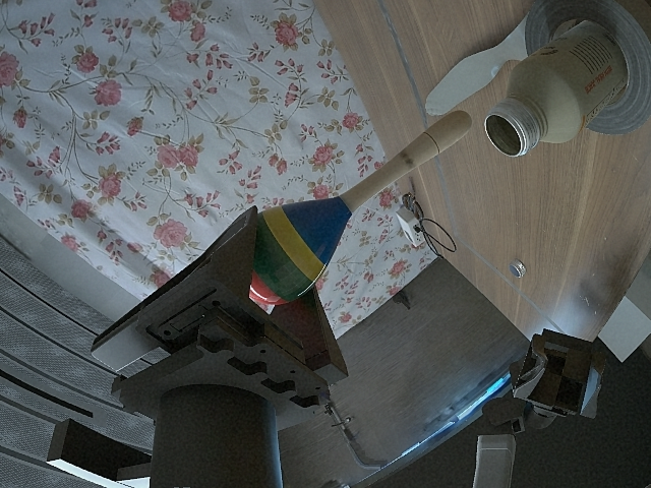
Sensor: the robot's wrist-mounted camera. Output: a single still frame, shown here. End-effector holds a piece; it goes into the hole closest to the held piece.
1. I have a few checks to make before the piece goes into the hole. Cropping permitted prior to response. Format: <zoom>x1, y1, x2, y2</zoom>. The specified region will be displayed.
<zoom>390, 10, 560, 180</zoom>
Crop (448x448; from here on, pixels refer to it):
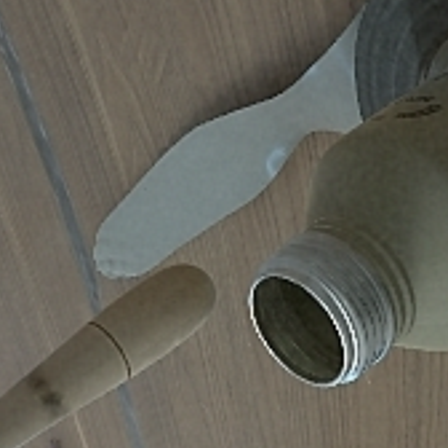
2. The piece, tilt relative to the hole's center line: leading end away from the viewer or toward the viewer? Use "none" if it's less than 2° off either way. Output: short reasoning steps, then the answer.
If it were straight, the piece would be seen about 57° from end-on
It's seen about 61° from end-on
Its tail end leans 61 - 57 = 4° away from the viewer, so its leading end points toward the viewer
=> toward
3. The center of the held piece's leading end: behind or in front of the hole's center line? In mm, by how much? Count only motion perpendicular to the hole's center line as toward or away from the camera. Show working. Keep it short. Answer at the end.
Leading end at (207, 279), hole at (296, 331)
Gap along the axis ≈ 8.6 mm
Pushed straight in, it lands at (229, 263)
Its miss has a component of 12.8 px away from the viewer
Scale that way ≈ 2.22 px/mm
Offset = 12.8 / 2.22 = 5.8 mm
=> 5.8 mm behind
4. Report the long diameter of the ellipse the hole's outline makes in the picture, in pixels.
122
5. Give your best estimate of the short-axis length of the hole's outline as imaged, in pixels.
67
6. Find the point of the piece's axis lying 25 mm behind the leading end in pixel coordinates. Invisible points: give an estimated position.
(135, 331)
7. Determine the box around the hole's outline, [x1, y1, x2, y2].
[251, 277, 342, 383]
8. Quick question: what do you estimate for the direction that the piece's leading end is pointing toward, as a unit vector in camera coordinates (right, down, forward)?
[0.80, -0.59, -0.06]
